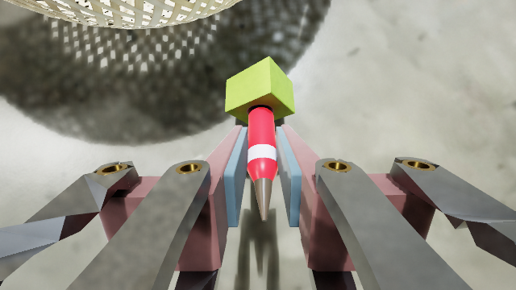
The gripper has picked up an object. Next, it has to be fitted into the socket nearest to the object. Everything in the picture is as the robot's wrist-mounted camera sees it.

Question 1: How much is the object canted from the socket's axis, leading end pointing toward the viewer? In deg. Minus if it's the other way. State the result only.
-18.3

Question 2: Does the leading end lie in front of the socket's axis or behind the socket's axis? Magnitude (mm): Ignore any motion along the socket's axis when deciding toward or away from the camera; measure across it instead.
0.6 mm in front

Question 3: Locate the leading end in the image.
[260, 115]

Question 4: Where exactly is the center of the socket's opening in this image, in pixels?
[260, 111]

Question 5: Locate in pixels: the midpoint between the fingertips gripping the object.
[262, 143]

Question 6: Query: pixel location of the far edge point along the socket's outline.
[260, 117]

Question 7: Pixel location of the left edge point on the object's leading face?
[248, 115]

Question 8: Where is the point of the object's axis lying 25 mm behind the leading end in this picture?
[261, 143]

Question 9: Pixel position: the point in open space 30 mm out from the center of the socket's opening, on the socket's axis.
[261, 151]

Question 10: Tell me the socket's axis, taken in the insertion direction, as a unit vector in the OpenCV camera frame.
[-0.02, -0.94, 0.34]

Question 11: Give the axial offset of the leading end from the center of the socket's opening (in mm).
3.4

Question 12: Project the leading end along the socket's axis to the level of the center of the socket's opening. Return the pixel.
[260, 111]

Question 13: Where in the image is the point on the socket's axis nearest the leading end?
[260, 115]
